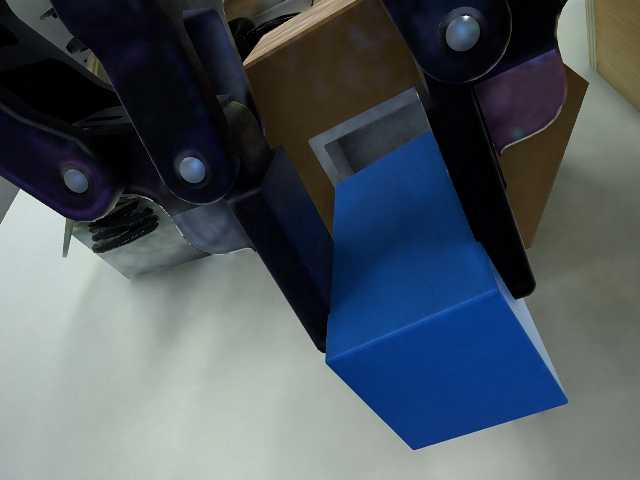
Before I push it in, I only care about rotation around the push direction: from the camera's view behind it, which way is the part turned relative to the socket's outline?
Counterclockwise

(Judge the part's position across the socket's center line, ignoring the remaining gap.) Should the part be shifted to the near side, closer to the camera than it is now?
Yes

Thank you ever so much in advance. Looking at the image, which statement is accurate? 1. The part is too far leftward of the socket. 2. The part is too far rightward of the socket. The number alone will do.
2

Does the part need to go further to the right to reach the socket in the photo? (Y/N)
N

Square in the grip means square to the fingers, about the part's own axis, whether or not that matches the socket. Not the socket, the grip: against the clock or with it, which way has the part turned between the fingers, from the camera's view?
against
